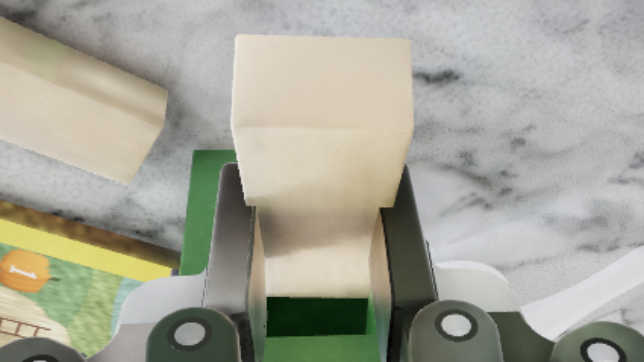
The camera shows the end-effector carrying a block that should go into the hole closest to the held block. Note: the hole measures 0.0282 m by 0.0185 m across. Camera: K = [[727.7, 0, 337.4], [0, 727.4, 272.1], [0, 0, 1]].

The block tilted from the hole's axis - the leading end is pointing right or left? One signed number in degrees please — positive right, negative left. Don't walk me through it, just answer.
-1
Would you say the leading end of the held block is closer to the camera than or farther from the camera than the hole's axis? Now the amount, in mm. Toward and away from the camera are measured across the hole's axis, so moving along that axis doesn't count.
farther, 3 mm
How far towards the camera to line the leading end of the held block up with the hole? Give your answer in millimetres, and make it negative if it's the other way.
3
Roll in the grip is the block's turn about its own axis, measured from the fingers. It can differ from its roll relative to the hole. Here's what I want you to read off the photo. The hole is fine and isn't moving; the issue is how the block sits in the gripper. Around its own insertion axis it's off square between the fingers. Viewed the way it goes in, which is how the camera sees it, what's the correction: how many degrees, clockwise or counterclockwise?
2 degrees counterclockwise
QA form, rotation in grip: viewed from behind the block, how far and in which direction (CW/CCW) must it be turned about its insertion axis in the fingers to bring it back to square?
2° CCW
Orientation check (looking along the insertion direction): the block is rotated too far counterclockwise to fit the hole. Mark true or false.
False
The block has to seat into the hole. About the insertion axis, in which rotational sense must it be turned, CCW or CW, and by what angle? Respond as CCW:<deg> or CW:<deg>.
CCW:2
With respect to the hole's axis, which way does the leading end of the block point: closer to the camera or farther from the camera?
farther
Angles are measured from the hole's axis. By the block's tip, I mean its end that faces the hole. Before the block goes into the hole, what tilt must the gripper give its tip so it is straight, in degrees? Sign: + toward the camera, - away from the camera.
+19°
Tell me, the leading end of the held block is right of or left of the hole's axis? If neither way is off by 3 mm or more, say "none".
none
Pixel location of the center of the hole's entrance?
(315, 303)
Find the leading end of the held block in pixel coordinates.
(316, 267)
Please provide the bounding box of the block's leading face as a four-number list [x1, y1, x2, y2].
[263, 237, 369, 298]
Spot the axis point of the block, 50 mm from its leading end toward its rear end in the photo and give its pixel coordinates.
(320, 167)
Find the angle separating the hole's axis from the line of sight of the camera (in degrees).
36°
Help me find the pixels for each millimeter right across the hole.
4.2
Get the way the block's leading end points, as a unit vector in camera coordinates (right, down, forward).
[-0.04, 0.33, 0.94]
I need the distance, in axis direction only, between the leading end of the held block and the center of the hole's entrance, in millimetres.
9 mm
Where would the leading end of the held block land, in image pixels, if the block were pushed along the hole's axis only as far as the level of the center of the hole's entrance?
(317, 291)
